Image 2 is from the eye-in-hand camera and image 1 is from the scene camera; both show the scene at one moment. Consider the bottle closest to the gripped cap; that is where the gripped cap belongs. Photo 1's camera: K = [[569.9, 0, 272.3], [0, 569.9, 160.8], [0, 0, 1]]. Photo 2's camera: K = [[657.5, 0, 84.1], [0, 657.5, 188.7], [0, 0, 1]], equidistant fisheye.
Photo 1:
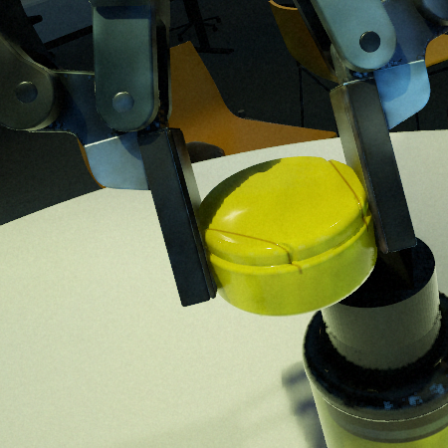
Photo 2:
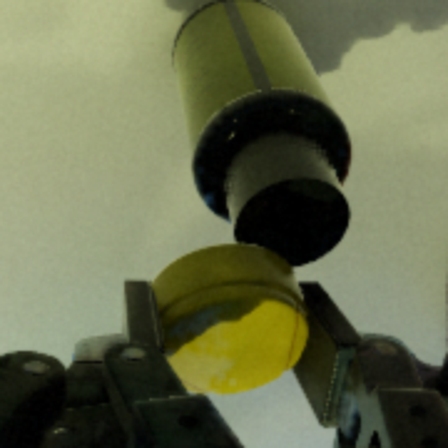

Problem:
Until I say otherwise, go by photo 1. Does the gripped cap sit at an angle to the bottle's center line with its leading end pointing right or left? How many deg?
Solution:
Left, 1°
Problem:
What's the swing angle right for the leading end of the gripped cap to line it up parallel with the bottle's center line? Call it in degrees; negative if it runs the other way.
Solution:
+1
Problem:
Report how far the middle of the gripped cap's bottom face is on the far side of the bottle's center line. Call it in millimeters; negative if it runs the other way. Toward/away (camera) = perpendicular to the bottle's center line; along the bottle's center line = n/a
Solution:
-13
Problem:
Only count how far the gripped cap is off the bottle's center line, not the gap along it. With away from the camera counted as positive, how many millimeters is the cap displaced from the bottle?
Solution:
-13 mm
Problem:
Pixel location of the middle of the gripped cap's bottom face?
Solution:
(293, 256)
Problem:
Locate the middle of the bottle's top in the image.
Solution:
(372, 264)
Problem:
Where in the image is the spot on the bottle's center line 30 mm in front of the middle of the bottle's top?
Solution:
(355, 168)
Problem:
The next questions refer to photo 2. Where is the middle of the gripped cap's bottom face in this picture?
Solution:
(221, 299)
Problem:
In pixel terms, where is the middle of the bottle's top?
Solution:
(292, 225)
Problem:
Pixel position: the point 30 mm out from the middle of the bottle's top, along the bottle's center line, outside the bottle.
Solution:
(317, 308)
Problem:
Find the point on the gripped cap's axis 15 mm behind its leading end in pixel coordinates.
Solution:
(229, 345)
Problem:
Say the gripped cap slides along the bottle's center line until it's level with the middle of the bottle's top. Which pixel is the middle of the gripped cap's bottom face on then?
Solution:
(214, 253)
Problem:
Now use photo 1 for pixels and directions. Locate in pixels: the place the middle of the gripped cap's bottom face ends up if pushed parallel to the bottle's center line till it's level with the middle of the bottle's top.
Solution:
(306, 310)
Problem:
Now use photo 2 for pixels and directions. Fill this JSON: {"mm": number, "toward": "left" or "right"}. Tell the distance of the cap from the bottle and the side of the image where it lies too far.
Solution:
{"mm": 23, "toward": "left"}
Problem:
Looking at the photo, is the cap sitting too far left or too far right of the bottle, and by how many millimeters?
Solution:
Too far left, 23 mm
